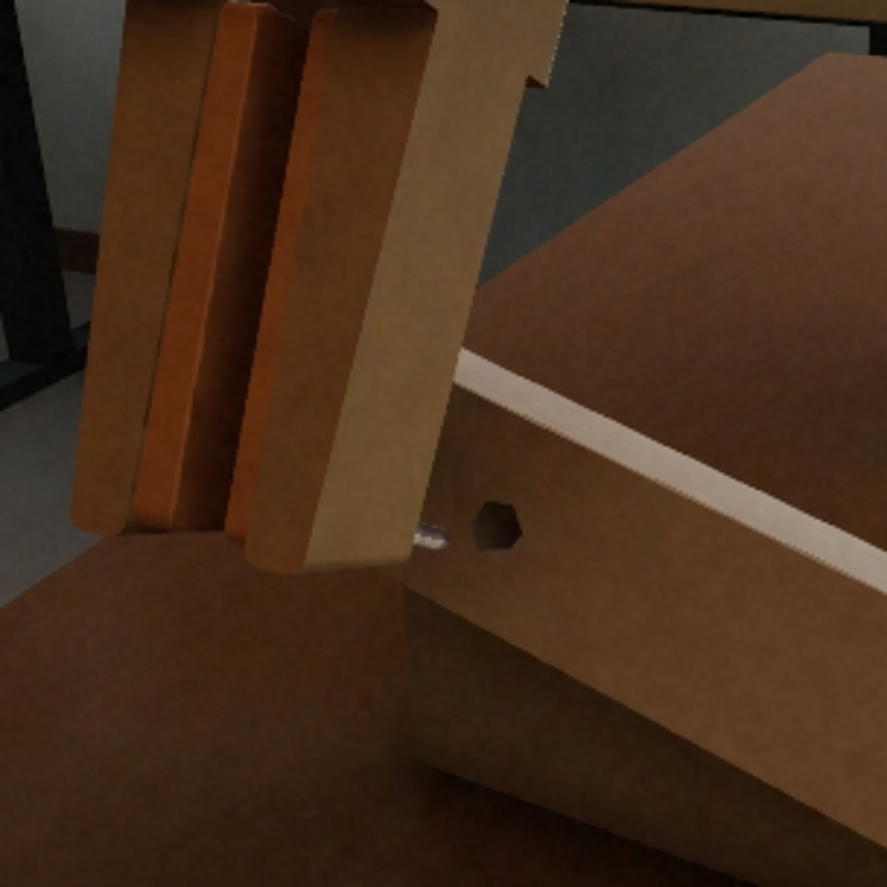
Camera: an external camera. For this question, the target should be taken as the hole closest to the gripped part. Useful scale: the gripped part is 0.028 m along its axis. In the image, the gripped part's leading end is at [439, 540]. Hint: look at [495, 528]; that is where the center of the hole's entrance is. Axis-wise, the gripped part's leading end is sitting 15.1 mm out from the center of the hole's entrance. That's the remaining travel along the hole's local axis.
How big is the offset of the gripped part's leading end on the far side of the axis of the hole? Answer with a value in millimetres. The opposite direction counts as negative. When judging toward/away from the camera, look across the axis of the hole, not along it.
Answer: -1.9
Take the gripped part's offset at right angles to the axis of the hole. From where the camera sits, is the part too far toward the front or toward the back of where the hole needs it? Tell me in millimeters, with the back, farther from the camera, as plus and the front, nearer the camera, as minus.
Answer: -1.9 mm
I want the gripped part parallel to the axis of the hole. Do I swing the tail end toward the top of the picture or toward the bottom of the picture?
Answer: Down
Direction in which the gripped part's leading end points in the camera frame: [0.25, 0.22, 0.94]
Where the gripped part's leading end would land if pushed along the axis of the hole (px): [513, 537]
